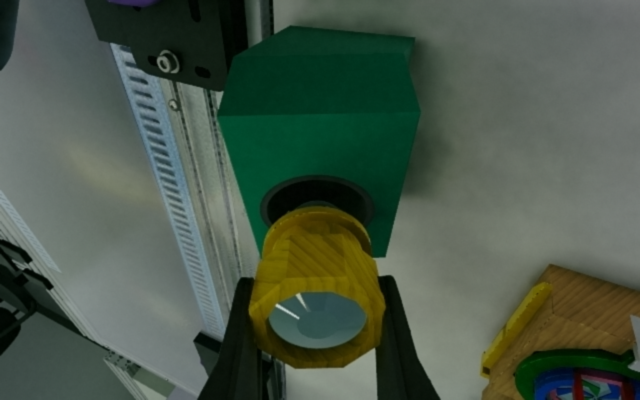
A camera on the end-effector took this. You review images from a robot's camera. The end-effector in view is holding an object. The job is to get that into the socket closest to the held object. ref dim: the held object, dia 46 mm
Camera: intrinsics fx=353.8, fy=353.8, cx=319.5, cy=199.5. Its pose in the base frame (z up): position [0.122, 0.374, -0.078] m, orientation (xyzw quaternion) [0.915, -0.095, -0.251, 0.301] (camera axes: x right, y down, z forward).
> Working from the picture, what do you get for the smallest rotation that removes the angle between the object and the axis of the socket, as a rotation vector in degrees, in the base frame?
[17, -7, -8]

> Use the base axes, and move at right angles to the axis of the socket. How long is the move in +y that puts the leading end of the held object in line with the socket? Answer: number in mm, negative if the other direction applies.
-0.1

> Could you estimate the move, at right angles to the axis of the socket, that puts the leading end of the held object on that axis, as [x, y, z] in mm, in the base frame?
[0.1, -0.1, 0.0]

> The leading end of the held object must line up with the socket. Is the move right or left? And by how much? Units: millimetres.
0.1 mm right

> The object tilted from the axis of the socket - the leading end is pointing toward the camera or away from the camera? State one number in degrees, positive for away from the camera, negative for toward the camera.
20.7

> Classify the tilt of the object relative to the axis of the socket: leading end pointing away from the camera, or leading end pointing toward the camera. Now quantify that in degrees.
20.7 degrees away
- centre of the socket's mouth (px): [317, 213]
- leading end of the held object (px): [317, 223]
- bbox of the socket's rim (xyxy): [266, 180, 367, 240]
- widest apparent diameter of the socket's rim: 101 px
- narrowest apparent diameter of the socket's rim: 61 px
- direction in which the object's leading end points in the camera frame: [-0.01, -0.51, 0.86]
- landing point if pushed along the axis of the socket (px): [317, 213]
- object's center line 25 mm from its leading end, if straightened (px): [317, 270]
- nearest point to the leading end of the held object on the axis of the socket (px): [317, 223]
